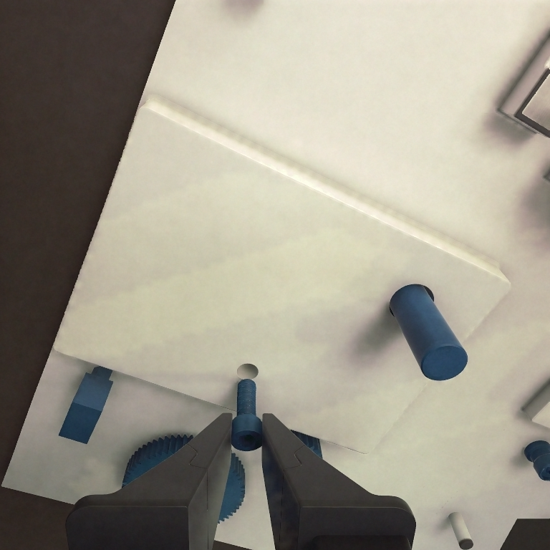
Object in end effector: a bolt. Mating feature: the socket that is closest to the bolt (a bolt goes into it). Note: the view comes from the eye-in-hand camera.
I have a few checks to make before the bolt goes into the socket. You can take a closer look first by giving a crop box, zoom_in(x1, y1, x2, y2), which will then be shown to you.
zoom_in(210, 320, 330, 440)
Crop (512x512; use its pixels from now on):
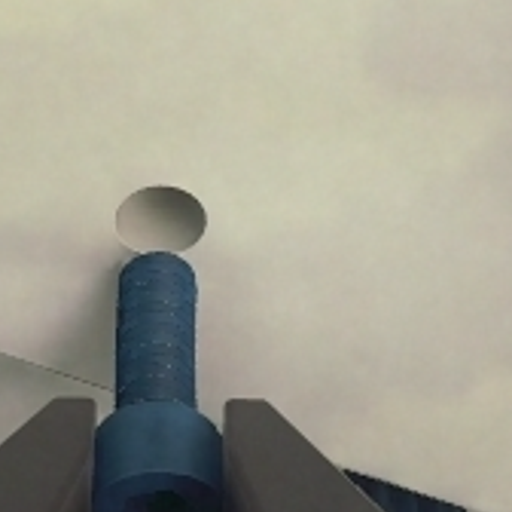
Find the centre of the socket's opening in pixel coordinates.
(160, 222)
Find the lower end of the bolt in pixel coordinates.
(157, 279)
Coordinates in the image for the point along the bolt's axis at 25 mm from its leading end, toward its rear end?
(157, 491)
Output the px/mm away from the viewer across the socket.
7.9
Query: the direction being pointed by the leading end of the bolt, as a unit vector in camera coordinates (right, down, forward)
[-0.05, -0.56, 0.83]
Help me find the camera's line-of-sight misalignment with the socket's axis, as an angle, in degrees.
41°
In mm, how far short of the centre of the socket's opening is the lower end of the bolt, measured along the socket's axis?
2.1 mm
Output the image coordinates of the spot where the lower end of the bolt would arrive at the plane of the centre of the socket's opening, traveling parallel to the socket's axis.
(157, 265)
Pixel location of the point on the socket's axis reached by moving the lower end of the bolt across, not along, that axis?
(160, 236)
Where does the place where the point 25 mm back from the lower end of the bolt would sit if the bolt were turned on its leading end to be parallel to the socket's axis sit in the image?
(156, 476)
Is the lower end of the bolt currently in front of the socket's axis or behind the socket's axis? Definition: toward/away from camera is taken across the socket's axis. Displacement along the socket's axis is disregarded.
Behind
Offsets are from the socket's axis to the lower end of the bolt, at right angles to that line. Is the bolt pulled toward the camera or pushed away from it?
pushed
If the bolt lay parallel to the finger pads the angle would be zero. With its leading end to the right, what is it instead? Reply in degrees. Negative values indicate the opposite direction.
-1
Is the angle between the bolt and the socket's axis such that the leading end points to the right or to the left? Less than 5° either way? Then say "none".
none
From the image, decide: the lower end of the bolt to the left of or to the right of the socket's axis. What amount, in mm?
Left, 0.2 mm
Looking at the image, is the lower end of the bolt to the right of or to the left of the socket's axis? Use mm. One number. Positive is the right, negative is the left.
-0.2
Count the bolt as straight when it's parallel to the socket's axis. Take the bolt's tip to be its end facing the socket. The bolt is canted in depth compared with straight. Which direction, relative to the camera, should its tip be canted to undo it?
Away from the camera
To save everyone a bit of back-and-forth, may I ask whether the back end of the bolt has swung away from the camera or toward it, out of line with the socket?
Away
